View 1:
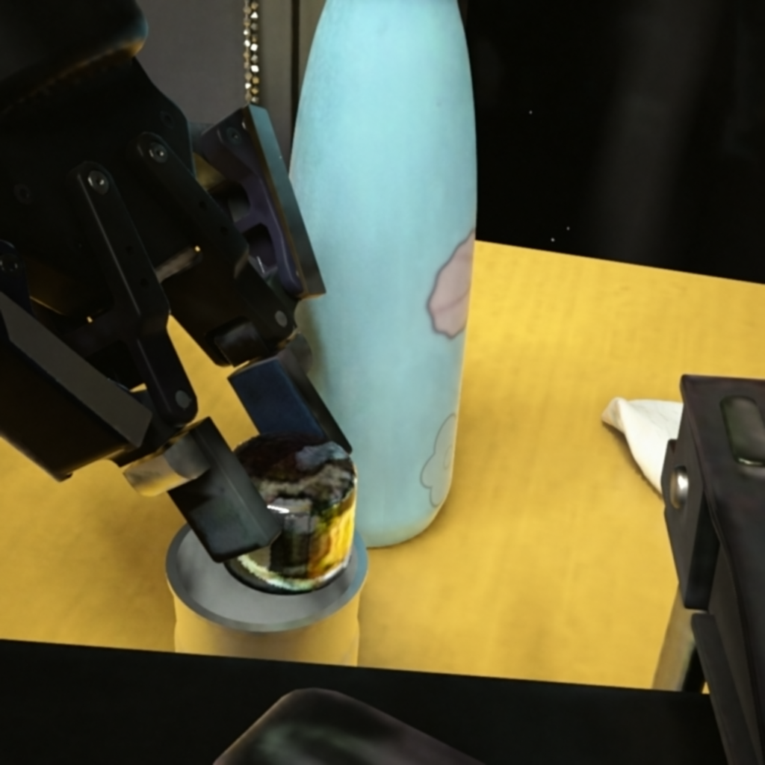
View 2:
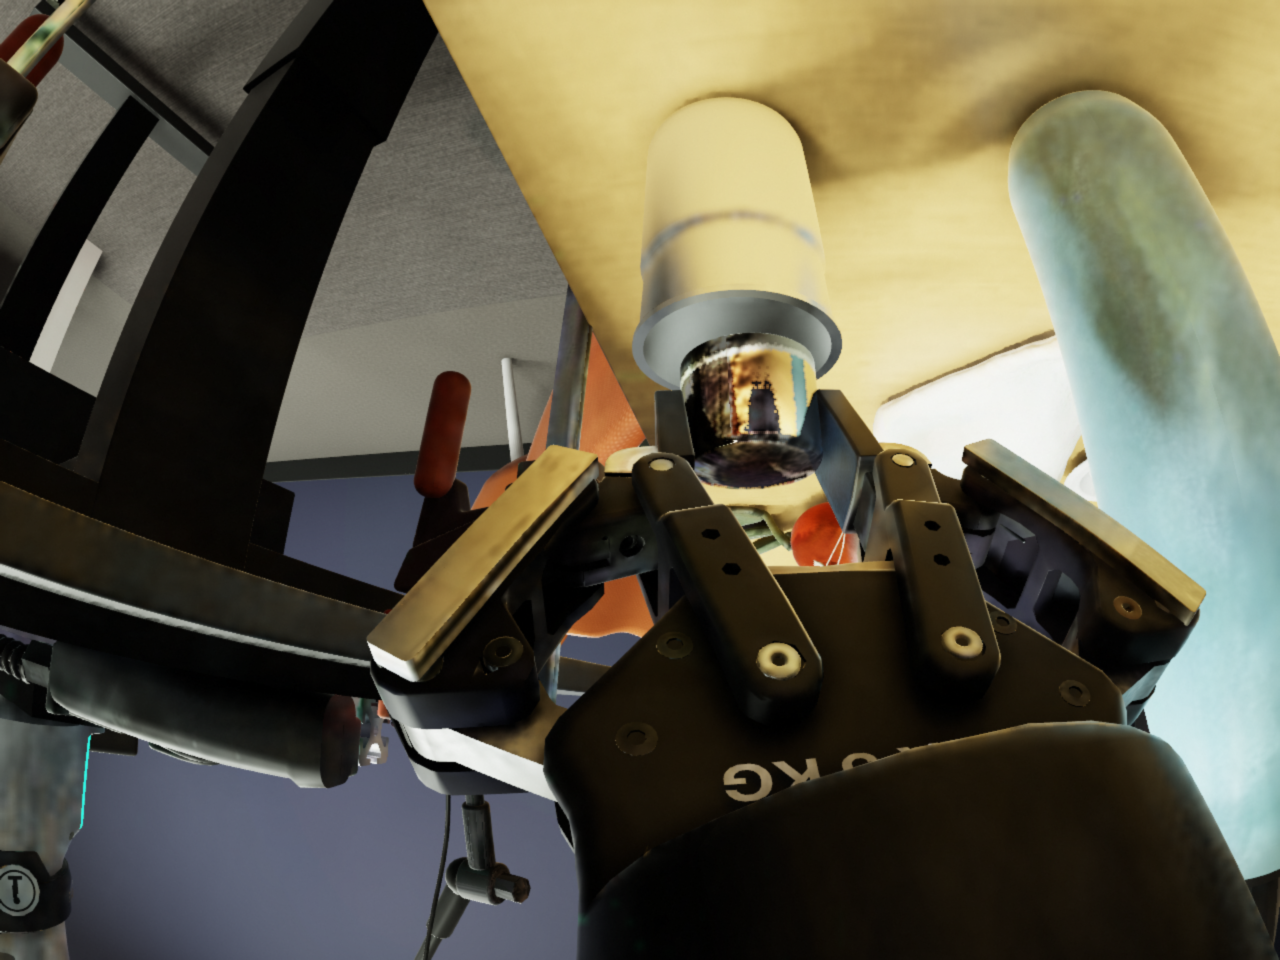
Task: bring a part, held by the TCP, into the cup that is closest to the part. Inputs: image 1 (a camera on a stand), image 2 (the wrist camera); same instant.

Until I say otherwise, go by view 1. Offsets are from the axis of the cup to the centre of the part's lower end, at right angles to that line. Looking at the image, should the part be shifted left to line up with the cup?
Yes
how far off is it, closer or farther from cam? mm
farther, 0.8 mm
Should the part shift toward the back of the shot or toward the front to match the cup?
Toward the front
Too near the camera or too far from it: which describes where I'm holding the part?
Too far from it.
